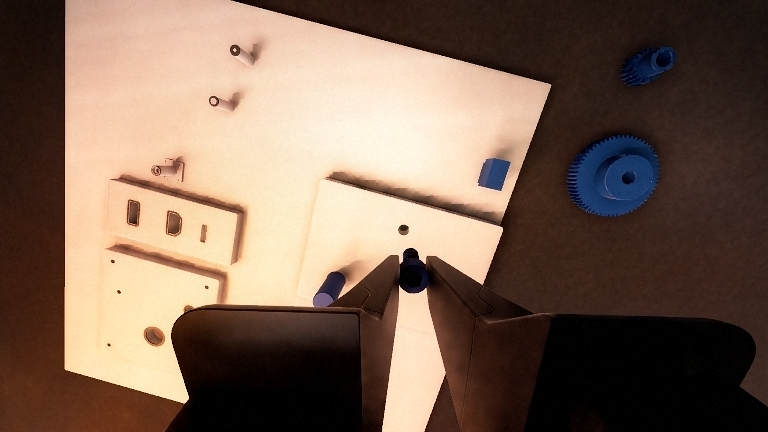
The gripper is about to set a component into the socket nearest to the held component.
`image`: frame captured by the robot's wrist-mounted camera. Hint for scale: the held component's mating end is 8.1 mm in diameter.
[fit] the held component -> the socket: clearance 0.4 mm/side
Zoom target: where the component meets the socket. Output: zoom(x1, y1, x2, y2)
zoom(360, 180, 460, 280)
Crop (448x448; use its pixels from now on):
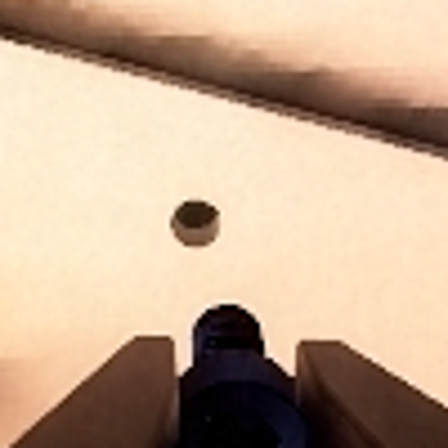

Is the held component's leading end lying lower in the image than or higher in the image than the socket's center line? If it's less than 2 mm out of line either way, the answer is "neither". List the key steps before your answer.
Leading end at (226, 336), socket at (196, 223)
Gap along the axis ≈ 73.7 mm
Pushed straight in, it lands at (209, 195)
Its miss has a component of 28.4 px up in the image
Scale that way ≈ 5.44 px/mm
Offset = 28.4 / 5.44 = 5.2 mm
Answer: higher

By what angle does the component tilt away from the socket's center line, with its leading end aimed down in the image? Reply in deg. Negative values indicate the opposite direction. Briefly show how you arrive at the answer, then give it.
Leading end at (226, 336)
20 mm back along its center line: (235, 407)
If it were straight, that would be at (235, 406)
The difference has a component of 1.3 px down in the image
At about 9.75 px/mm, that's 1.3 / 9.75 = 0.1 mm
Its back end leans asin(0.1 / 20) = 0° that way
Answer: 0

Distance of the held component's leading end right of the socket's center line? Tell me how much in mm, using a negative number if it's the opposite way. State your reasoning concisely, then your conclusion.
Leading end at (226, 336), socket at (196, 223)
Gap along the axis ≈ 73.7 mm
Pushed straight in, it lands at (209, 195)
Its miss has a component of 12.4 px right
Scale that way ≈ 5.6 px/mm
Offset = 12.4 / 5.6 = 2.2 mm
Answer: 2.2

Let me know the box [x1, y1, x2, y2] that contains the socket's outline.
[171, 199, 221, 247]

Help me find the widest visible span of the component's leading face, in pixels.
72

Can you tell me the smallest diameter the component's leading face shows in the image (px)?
67

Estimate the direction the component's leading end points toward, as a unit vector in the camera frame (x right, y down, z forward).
[0.06, -0.19, 0.98]

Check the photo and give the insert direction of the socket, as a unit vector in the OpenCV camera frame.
[0.06, -0.19, 0.98]
